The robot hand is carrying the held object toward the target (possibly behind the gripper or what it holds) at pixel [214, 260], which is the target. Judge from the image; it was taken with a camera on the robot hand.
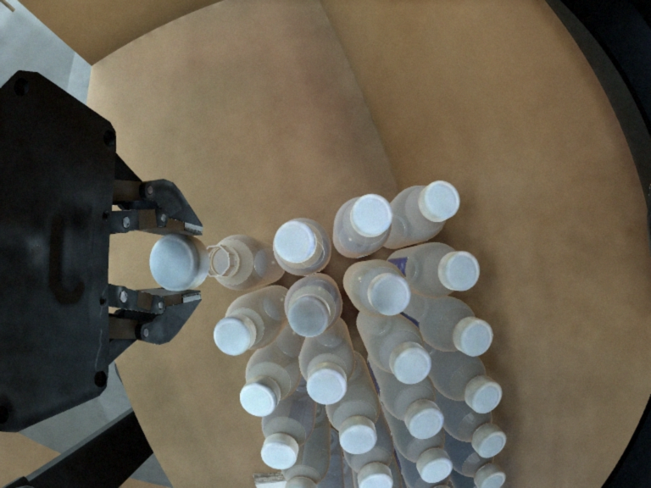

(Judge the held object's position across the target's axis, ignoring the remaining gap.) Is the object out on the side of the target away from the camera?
No
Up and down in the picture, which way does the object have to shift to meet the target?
Up
